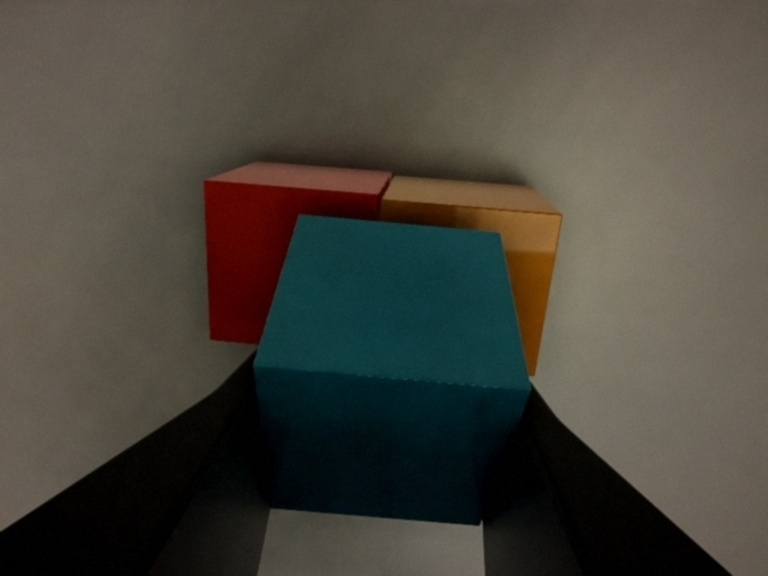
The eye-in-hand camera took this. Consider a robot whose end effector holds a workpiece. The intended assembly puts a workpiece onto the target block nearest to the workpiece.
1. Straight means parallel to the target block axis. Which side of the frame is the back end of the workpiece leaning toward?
Right

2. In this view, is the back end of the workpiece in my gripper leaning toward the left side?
No

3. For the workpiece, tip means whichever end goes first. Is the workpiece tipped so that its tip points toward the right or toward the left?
Its tip points toward the left.

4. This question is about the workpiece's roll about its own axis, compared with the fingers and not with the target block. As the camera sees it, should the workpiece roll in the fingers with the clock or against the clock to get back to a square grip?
against the clock

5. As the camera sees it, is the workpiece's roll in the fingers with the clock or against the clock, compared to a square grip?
with the clock

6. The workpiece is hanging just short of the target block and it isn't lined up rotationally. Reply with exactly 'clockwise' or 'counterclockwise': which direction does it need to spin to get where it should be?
counterclockwise

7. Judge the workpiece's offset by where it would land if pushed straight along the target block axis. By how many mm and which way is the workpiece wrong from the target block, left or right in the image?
15.5 mm left

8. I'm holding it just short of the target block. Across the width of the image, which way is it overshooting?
To the left.

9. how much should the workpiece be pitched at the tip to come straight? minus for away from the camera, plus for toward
-21°
